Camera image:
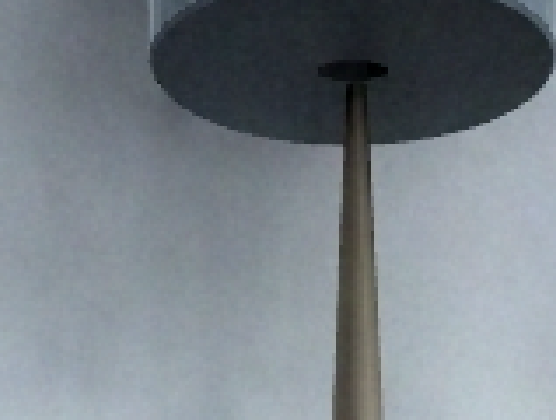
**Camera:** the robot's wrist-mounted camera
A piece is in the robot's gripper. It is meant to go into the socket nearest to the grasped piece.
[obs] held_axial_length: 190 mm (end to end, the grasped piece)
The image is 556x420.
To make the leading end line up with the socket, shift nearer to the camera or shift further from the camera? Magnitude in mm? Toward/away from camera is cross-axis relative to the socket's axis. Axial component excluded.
nearer, 2.9 mm
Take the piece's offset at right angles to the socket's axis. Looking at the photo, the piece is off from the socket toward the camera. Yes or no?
No
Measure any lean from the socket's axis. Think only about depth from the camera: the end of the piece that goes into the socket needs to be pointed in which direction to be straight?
Away from the camera
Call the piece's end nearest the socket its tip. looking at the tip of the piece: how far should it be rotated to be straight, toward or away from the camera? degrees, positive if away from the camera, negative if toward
+5.1°
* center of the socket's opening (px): (352, 70)
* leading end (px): (356, 86)
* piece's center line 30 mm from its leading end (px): (357, 362)
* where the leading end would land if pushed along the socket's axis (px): (356, 81)
